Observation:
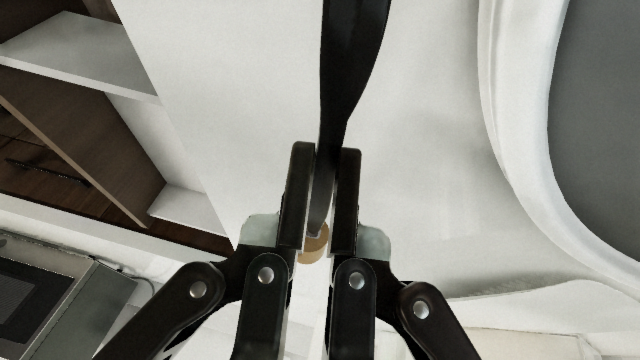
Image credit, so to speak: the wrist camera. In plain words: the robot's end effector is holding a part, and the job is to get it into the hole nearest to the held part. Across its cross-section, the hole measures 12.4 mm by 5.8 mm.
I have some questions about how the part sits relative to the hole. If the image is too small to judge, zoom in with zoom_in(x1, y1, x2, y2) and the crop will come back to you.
zoom_in(270, 170, 370, 270)
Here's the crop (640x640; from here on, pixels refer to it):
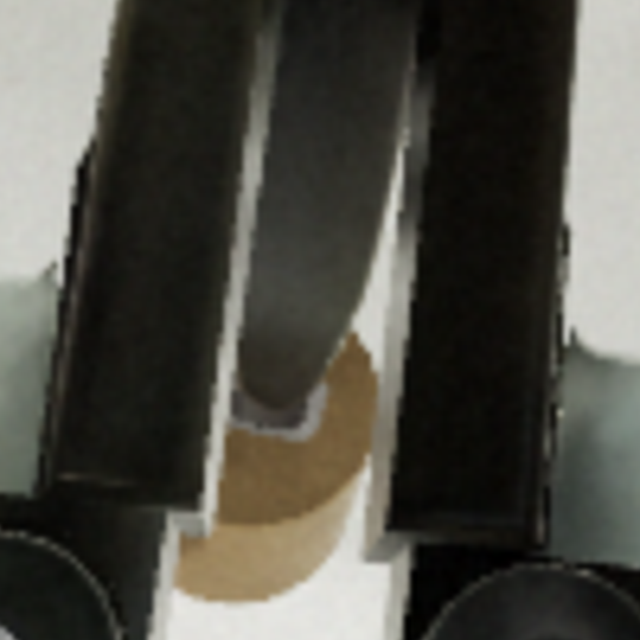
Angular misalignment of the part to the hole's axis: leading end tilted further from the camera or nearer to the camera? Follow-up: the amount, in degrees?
0.6° further
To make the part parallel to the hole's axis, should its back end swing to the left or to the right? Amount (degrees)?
1.0° right
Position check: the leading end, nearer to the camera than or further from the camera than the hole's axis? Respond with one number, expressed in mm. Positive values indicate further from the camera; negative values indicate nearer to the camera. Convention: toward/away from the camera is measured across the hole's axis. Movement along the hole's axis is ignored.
-0.3
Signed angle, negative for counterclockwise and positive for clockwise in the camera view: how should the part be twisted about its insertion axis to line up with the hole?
18.2°
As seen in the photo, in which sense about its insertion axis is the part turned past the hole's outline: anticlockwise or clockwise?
anticlockwise
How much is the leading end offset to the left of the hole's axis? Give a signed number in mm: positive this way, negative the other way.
-2.8
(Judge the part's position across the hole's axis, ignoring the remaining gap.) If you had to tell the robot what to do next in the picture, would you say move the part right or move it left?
I'd say move it left.
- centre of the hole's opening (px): (247, 395)
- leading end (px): (276, 396)
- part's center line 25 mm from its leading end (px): (292, 288)
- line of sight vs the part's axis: 22.3°
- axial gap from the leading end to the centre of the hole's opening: 1.6 mm
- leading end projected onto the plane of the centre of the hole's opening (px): (275, 403)
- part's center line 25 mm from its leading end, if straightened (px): (297, 286)
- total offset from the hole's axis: 2.9 mm
